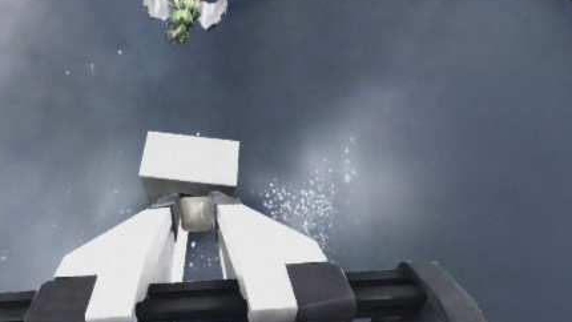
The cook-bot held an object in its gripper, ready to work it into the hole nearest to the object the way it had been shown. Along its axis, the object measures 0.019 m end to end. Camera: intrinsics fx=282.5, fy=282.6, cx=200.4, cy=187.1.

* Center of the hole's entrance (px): [182, 197]
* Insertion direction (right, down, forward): [0.10, -0.90, 0.41]
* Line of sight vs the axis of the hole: 68°
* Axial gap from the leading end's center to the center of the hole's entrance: 3.9 mm

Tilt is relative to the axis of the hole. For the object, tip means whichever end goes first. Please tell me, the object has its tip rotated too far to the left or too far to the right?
Too far to the left.

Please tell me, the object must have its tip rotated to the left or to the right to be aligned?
To the right.
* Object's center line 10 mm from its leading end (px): [195, 214]

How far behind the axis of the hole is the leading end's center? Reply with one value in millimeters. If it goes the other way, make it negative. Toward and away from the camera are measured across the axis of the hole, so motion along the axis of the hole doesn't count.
-10.6

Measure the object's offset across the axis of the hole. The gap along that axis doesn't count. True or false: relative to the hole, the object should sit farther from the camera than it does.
True
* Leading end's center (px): [195, 198]
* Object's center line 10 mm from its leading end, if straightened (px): [193, 214]
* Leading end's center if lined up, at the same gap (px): [181, 202]
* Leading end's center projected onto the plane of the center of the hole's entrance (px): [195, 192]
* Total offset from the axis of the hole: 13.2 mm
